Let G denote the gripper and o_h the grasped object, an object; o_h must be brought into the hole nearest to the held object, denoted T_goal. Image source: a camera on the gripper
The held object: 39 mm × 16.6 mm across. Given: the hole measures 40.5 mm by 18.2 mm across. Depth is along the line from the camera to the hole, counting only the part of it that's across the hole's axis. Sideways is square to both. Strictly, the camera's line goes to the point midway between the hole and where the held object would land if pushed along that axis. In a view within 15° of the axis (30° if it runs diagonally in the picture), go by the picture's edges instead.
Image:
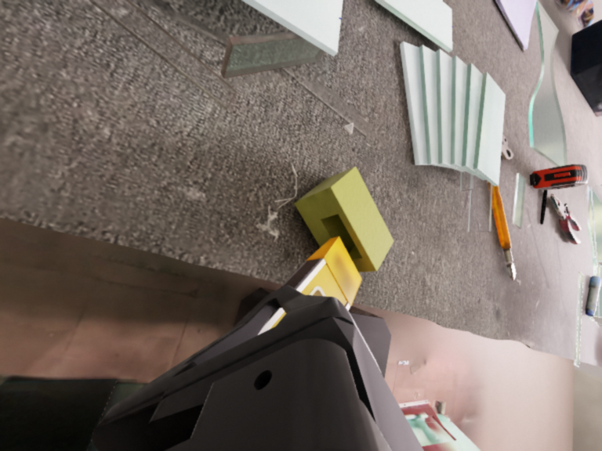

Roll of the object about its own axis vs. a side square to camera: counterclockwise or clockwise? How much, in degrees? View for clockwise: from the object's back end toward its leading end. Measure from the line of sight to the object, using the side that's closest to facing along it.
clockwise, 34 deg
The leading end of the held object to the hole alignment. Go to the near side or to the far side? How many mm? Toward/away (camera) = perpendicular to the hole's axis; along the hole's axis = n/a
near side, 4.4 mm
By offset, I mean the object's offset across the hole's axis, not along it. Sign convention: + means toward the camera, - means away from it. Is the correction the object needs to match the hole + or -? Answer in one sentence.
The correction is +.
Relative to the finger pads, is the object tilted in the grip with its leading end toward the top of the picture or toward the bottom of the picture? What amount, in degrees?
0 deg
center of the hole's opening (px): (341, 238)
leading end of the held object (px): (346, 258)
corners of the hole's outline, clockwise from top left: (320, 219), (338, 213), (362, 258), (344, 260)
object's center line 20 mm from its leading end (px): (334, 274)
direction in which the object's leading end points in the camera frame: [0.56, -0.45, 0.69]
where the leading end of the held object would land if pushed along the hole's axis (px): (351, 251)
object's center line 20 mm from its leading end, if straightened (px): (334, 275)
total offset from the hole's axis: 13.3 mm
